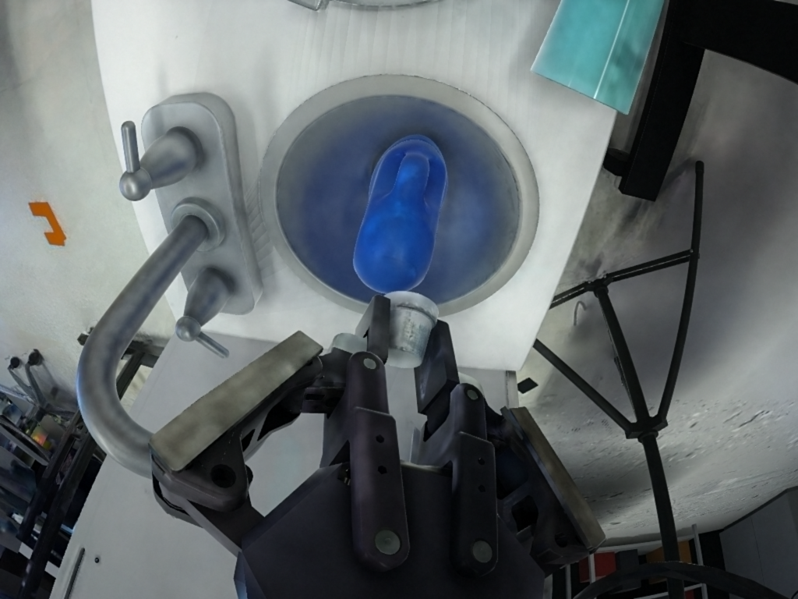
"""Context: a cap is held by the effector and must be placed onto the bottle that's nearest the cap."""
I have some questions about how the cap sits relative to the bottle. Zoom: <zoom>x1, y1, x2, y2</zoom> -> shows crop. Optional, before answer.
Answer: <zoom>320, 240, 480, 400</zoom>
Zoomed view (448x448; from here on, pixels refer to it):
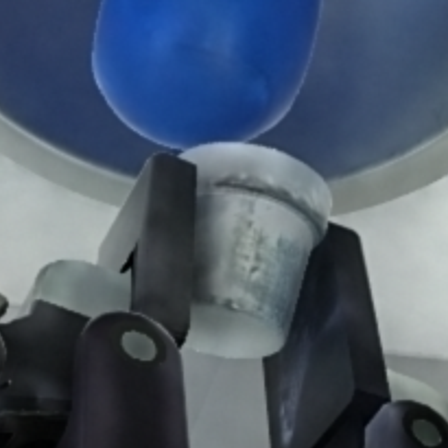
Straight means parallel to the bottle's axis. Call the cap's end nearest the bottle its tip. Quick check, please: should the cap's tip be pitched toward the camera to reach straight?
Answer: No
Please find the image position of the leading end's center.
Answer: (249, 188)
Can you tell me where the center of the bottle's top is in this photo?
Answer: (195, 89)
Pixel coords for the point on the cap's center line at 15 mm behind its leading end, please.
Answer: (231, 274)
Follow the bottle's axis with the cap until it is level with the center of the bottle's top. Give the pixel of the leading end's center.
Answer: (261, 98)
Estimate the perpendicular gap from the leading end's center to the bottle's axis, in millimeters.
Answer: 11
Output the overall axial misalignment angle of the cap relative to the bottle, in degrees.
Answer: 16
